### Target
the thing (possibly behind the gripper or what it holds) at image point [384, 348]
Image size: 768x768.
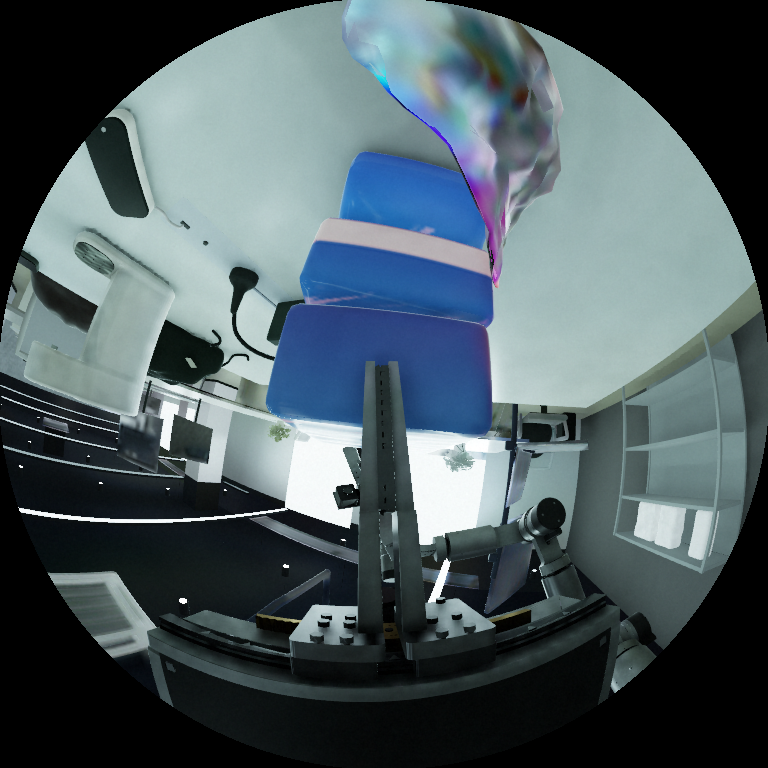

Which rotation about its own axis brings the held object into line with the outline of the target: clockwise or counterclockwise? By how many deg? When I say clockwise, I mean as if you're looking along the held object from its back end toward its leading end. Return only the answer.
clockwise, 4 deg

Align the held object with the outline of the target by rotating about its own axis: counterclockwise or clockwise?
clockwise
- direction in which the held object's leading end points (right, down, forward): [0.09, -0.95, 0.31]
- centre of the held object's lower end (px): (383, 362)

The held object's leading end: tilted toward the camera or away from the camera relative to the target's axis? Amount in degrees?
away, 4 deg

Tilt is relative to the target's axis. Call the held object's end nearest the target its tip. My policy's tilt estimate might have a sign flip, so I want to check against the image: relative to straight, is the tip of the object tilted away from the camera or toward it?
The tip is tilted away from the camera.
